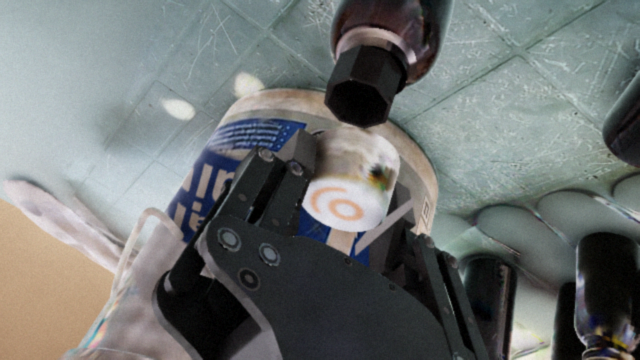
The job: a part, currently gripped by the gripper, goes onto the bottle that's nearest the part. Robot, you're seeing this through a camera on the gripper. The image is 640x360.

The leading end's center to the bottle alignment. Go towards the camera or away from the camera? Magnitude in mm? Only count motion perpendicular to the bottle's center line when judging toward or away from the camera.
towards, 1.3 mm

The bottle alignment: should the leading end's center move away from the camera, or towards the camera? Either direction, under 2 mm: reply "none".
none
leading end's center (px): [355, 158]
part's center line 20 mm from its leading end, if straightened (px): [339, 204]
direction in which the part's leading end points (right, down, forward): [0.26, -0.78, 0.57]
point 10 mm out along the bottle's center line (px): [350, 123]
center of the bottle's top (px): [357, 103]
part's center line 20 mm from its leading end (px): [341, 204]
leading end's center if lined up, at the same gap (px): [339, 150]
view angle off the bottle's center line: 47°

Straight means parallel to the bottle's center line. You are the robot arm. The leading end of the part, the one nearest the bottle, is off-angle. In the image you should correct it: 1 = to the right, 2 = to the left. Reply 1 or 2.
1

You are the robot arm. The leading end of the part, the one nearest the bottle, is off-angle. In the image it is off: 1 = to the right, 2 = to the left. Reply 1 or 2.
2
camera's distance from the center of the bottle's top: 20.6 cm
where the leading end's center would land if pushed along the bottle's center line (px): [371, 111]
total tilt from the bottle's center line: 2°
